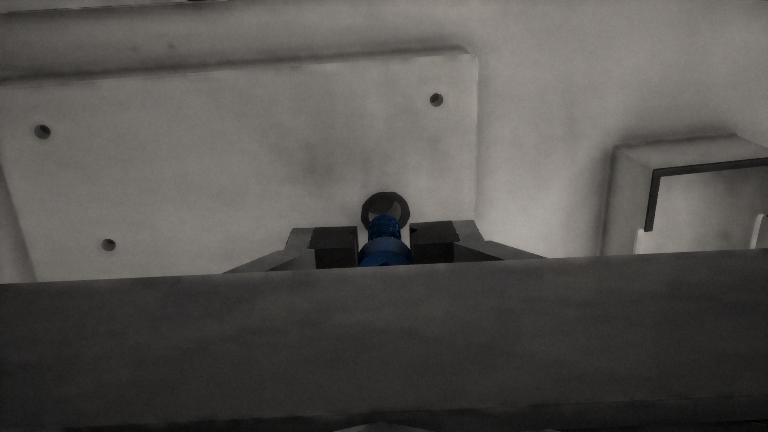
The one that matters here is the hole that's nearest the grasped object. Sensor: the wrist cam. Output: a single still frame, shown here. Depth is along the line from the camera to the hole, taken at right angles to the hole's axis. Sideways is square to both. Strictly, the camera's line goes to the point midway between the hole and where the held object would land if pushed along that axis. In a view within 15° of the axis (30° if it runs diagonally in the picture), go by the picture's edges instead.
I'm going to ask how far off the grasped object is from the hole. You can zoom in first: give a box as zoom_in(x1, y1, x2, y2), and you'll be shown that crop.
zoom_in(310, 160, 450, 300)
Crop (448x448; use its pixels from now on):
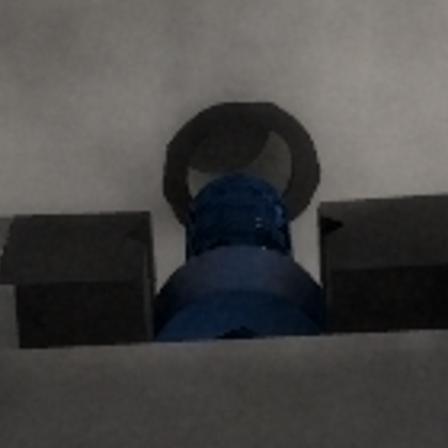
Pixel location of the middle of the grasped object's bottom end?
(237, 219)
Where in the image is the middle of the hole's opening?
(241, 173)
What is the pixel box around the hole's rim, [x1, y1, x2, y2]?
[187, 123, 294, 222]
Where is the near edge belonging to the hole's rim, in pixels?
(221, 127)
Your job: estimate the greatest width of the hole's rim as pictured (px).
109 px
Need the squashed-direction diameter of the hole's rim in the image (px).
98 px
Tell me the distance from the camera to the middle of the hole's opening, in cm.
16.1 cm
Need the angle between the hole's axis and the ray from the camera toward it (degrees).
25.5 deg
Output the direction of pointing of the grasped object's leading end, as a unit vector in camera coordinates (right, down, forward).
[0.00, -0.34, 0.94]
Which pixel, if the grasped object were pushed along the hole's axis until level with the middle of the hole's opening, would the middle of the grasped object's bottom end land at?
(230, 201)
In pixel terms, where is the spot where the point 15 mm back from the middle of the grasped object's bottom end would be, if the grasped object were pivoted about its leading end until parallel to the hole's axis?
(273, 304)
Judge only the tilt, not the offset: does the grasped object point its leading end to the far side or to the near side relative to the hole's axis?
far side
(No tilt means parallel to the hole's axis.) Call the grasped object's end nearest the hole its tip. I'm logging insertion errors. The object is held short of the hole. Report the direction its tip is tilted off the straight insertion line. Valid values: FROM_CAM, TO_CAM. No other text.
FROM_CAM
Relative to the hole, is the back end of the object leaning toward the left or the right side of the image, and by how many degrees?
Toward the left side, 7.8 degrees
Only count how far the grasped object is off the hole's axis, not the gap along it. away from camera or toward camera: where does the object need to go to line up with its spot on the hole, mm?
toward camera, 1.9 mm
